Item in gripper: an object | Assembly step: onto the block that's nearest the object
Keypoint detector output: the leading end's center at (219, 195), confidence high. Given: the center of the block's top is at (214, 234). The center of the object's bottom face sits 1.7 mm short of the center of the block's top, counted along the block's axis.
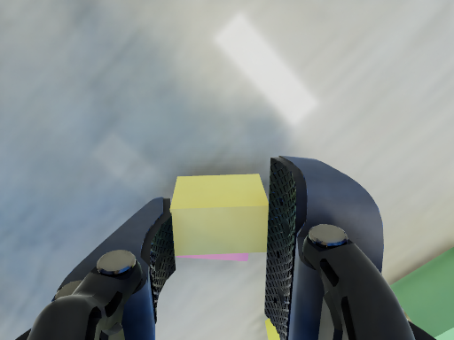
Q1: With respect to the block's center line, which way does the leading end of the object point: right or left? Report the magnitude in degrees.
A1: 0 deg
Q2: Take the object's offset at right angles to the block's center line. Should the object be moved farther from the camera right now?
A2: Yes
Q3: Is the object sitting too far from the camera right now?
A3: No
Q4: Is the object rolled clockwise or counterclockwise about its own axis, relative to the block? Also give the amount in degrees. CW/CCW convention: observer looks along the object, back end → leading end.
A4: counterclockwise, 7 deg
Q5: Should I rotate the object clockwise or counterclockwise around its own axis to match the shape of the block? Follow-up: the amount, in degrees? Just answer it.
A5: clockwise, 7 deg
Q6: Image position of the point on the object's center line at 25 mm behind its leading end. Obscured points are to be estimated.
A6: (220, 229)
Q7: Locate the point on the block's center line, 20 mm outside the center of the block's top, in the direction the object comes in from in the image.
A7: (214, 264)
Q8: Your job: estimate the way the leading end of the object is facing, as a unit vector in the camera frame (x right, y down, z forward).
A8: [-0.03, -0.36, 0.93]
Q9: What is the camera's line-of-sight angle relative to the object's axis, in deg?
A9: 25 deg
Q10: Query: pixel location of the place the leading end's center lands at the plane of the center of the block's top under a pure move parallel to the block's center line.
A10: (219, 193)
